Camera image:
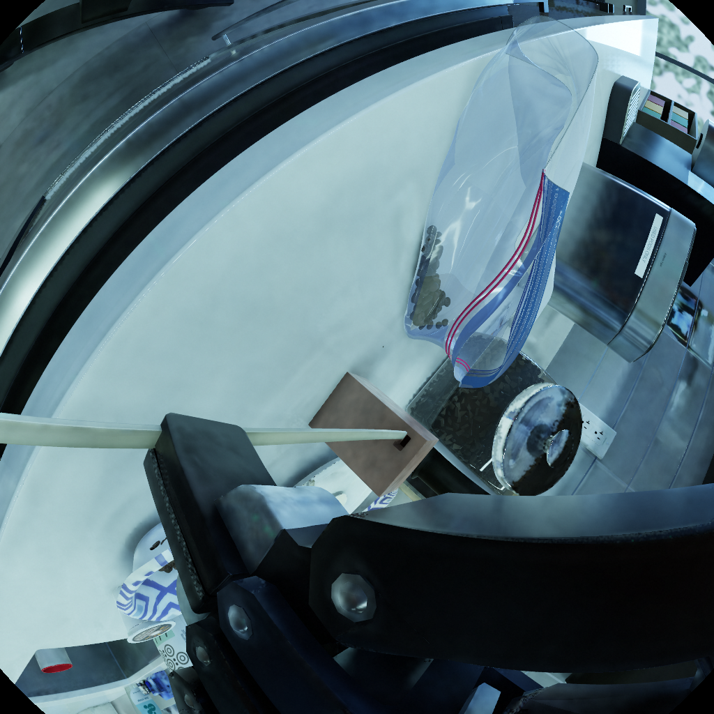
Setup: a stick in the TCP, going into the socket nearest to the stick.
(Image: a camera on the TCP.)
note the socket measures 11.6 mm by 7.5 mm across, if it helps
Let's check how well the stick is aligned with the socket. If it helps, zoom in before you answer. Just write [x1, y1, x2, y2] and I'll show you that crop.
[360, 390, 460, 490]
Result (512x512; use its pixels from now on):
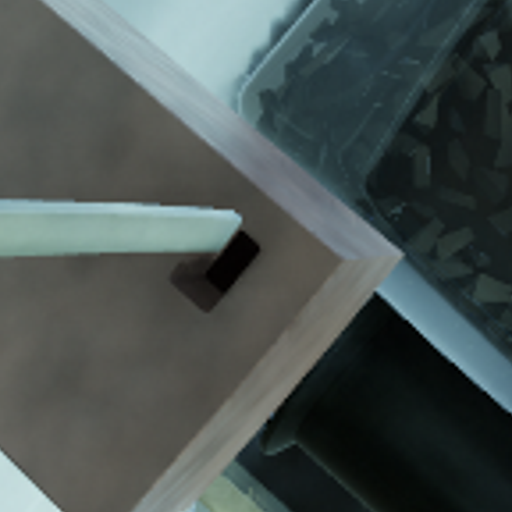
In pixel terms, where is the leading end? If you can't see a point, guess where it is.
(226, 230)
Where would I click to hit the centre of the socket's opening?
(214, 263)
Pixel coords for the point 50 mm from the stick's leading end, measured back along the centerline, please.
(73, 245)
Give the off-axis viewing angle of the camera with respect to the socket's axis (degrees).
18°
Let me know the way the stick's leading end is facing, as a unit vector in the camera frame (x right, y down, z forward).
[0.44, 0.19, 0.88]
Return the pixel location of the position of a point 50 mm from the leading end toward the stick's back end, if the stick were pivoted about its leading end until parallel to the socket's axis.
(69, 230)
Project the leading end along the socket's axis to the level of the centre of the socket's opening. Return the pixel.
(236, 230)
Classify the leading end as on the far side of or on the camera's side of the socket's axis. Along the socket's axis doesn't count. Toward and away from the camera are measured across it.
Camera's side
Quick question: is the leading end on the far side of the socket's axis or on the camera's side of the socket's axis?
Camera's side
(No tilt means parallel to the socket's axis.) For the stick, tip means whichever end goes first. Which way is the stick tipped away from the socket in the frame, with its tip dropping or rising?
rising
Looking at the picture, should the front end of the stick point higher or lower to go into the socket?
lower
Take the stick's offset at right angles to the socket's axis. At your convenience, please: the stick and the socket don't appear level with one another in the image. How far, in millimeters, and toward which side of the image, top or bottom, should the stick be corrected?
Toward the bottom, 4.2 mm
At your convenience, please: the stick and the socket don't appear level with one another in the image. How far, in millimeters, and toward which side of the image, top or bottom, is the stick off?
Toward the top, 4.2 mm
